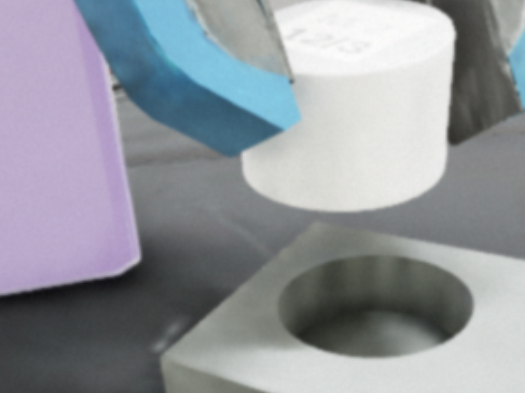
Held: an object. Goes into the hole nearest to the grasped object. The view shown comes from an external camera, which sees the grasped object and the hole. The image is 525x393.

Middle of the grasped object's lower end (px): (342, 163)
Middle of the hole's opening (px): (372, 302)
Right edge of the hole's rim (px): (474, 299)
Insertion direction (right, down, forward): [0.13, 0.79, 0.60]
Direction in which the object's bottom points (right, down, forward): [0.12, 0.75, 0.66]
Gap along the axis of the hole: 3.24 cm
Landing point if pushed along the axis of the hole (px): (343, 296)

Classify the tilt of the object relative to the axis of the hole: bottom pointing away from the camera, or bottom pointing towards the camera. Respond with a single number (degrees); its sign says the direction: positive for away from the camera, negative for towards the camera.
+4.1

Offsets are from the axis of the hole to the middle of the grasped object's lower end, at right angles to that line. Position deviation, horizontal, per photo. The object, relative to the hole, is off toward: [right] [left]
Left

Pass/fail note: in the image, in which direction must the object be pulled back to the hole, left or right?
Right

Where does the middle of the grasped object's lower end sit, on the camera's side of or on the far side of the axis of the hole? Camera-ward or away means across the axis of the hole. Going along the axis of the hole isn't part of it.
Far side

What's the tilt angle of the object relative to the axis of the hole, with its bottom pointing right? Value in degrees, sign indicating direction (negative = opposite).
-1.5
